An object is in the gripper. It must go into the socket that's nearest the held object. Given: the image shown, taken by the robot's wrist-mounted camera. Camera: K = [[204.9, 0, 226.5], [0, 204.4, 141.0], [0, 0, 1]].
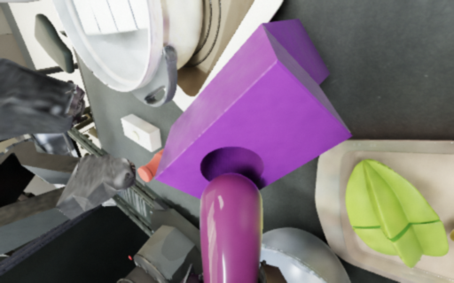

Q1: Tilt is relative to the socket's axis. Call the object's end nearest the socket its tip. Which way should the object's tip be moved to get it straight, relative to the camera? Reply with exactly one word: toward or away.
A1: away
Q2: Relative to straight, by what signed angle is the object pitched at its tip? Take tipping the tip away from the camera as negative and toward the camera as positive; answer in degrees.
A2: +20°
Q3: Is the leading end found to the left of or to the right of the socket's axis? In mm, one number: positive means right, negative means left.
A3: -0.4
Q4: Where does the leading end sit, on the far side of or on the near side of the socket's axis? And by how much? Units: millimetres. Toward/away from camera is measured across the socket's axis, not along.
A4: 1.9 mm to the far side
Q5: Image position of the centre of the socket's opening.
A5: (232, 169)
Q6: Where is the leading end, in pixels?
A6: (231, 174)
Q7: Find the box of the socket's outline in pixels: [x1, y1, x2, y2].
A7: [200, 146, 264, 187]
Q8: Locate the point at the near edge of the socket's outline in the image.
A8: (231, 146)
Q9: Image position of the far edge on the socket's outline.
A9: (232, 187)
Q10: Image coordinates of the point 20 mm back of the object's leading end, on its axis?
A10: (231, 213)
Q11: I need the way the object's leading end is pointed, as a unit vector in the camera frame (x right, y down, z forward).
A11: [0.01, -0.89, 0.46]
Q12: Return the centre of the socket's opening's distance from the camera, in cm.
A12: 11.2 cm
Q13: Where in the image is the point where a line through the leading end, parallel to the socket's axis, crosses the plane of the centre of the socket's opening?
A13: (231, 171)
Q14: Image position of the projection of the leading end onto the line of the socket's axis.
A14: (232, 172)
